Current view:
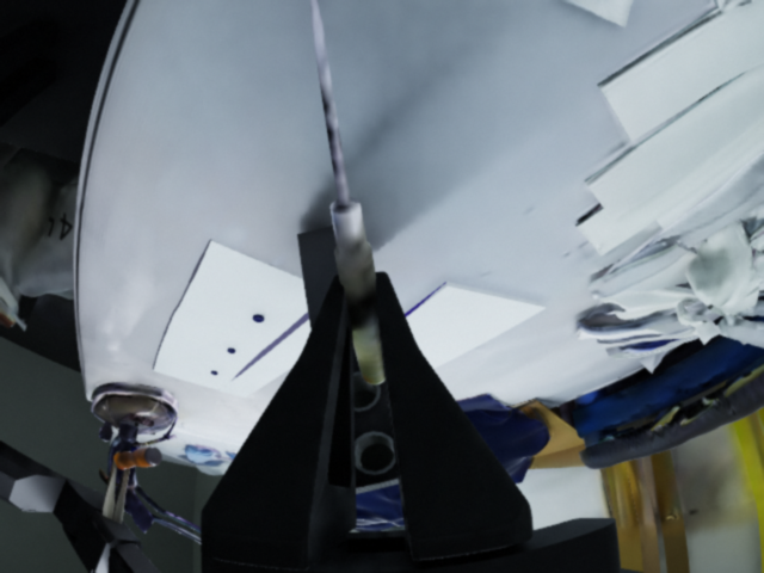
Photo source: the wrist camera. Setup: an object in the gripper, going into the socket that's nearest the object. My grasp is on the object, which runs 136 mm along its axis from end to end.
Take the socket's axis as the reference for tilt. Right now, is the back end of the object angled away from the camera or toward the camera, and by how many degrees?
Away from the camera, 6 degrees

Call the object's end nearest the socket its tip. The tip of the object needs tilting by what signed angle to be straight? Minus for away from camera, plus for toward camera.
-6°

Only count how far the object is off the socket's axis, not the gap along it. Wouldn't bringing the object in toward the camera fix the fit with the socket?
Yes

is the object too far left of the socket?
no

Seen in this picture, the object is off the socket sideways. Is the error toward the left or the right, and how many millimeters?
Toward the right, 8.5 mm
